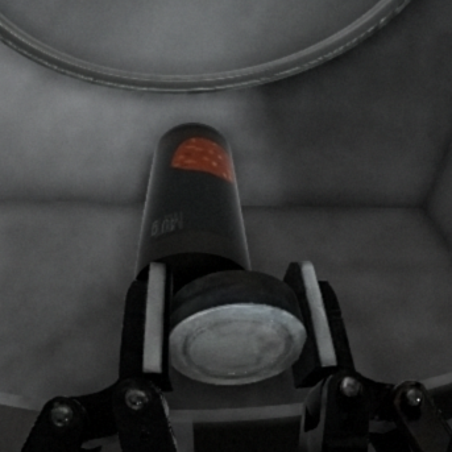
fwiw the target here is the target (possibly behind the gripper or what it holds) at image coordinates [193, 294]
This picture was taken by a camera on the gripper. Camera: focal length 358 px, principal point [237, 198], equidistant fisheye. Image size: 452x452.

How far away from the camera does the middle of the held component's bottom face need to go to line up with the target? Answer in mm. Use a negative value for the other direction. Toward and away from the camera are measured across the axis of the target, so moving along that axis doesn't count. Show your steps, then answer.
Leading end at [233, 317], target at [193, 294]
Gap along the axis ≈ 11.3 mm
Pushed straight on, it lands at [230, 288]
Its miss has a component of 3.6 px toward the camera
Scale that way ≈ 1.86 px/mm
Offset = 3.6 / 1.86 = 1.9 mm
Final answer: 1.9
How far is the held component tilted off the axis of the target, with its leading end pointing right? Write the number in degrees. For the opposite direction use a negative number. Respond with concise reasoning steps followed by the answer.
Leading end at [233, 317]
10 mm back along its center line: [236, 343]
If it were straight, that would be at [236, 345]
The difference has a component of 0.3 px left
At about 3.48 px/mm, that's 0.3 / 3.48 = 0.1 mm
Its rear end leans asin(0.1 / 10) = 1° that way, so its leading end points right
Final answer: 1
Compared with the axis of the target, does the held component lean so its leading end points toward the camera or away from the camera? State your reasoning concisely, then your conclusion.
If it were straight, the held component would be seen about 56° from end-on
It's seen about 51° from end-on
Its rear end leans 56 - 51 = 5° toward the camera, so its leading end points away from the camera
Final answer: away
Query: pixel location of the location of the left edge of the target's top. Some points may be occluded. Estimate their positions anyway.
[133, 296]
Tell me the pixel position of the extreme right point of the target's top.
[254, 290]
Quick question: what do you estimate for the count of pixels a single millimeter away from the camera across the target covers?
1.8
